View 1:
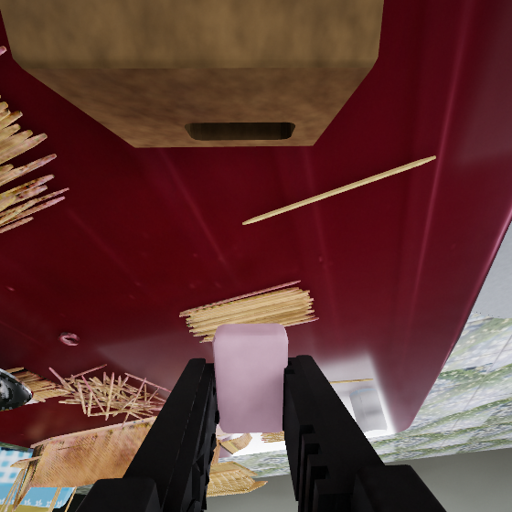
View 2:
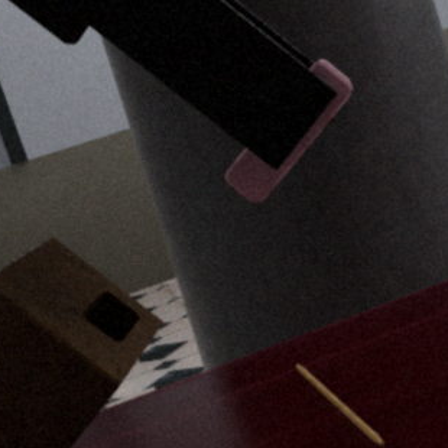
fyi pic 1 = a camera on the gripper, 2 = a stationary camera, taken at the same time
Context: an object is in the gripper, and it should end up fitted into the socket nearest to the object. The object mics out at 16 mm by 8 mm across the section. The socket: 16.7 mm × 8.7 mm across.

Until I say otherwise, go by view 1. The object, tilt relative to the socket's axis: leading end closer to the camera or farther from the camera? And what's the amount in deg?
1.3 degrees closer

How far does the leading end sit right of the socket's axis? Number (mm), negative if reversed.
0.6

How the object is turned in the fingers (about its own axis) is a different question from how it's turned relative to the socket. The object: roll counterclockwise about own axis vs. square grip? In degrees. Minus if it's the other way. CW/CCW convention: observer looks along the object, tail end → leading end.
2.3

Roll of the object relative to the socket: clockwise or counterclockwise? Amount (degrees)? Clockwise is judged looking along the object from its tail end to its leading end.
1.4 degrees counterclockwise

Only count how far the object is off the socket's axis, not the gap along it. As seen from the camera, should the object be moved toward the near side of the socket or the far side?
near
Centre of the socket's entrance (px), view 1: (240, 132)
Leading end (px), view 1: (250, 327)
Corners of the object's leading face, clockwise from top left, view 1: (216, 321), (284, 320), (288, 333), (211, 335)
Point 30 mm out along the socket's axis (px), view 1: (246, 314)
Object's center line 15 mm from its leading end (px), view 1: (251, 387)
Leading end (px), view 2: (243, 186)
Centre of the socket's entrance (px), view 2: (112, 315)
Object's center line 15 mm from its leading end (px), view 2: (297, 121)
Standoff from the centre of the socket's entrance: 34.3 mm
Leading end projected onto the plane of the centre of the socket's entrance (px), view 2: (132, 329)
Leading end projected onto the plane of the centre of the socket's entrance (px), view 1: (244, 140)

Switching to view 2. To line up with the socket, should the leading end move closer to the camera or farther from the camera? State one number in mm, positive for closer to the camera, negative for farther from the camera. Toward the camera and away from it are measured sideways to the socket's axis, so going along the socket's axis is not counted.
0.5
